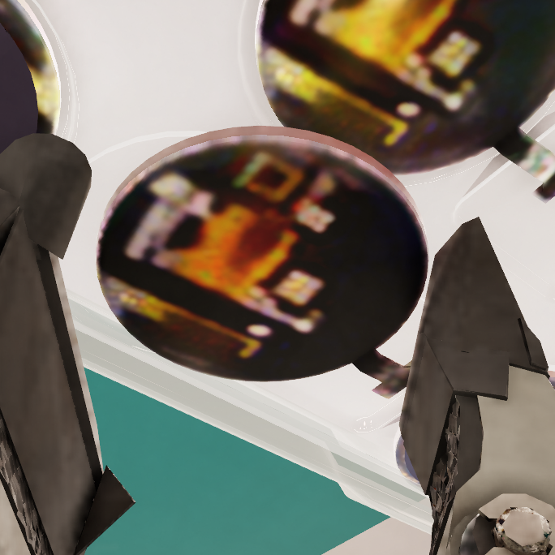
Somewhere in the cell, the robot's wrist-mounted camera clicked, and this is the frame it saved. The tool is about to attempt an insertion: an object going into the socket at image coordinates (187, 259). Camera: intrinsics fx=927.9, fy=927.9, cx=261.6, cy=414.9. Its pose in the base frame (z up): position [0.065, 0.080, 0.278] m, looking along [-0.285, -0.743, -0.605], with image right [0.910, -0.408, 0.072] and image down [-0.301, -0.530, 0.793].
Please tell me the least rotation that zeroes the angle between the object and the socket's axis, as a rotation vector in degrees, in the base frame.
[2, 4, 0]
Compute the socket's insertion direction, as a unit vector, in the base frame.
[0.00, 0.00, -1.00]
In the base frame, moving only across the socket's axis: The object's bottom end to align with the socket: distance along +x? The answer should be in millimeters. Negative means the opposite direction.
-18
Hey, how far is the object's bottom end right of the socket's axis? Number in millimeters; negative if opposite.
11
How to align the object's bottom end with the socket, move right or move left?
left
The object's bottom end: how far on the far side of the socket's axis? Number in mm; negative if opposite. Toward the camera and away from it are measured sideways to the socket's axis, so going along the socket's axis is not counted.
-19
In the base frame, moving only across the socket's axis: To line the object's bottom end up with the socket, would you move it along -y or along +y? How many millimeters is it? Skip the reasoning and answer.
-y, 13 mm
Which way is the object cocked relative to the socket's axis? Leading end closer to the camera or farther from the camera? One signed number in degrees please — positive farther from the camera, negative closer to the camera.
0
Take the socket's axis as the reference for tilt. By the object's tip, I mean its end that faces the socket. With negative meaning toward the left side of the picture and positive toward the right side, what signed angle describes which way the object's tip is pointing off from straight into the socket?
+5°
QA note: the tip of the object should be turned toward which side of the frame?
Left
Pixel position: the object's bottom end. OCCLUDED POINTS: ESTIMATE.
(262, 262)
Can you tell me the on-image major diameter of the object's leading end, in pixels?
330 px
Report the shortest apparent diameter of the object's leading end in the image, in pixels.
244 px
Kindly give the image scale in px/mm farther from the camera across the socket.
4.4
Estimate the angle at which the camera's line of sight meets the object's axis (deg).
43°
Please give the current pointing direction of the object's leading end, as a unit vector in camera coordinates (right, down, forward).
[0.01, -0.80, 0.61]
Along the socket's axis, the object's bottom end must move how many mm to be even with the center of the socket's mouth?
22 mm
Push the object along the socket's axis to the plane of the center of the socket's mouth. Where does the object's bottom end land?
(251, 163)
